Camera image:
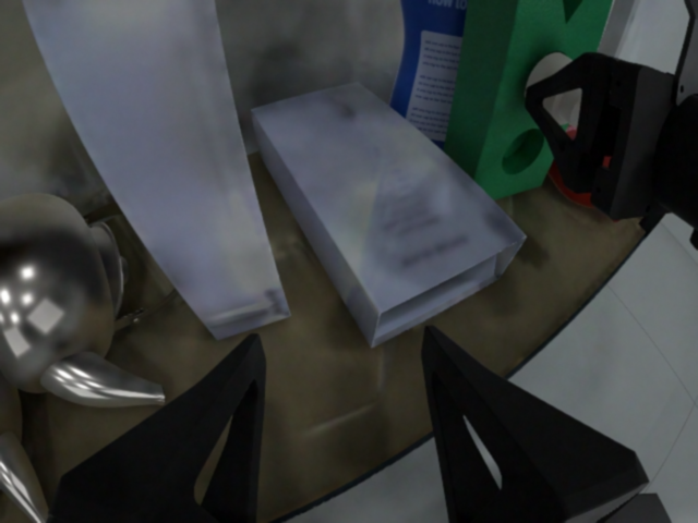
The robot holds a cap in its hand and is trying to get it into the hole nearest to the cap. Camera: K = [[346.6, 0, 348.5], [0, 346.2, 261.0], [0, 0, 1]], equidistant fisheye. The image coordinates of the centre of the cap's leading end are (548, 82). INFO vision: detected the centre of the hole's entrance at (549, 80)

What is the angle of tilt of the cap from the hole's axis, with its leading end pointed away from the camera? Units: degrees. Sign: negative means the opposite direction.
1
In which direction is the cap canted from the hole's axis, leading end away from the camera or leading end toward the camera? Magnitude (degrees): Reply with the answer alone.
Away, 1°
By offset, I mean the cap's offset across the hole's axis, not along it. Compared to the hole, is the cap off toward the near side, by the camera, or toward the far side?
Toward the near side, 9 mm.
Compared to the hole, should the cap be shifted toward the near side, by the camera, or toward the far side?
Toward the far side, 9 mm.
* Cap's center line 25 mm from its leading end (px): (574, 102)
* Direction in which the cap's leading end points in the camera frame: [-0.34, -0.77, 0.53]
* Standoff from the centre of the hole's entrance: 7 mm
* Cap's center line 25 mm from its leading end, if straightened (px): (574, 102)
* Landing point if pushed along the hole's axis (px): (542, 78)
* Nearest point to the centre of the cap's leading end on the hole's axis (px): (555, 85)
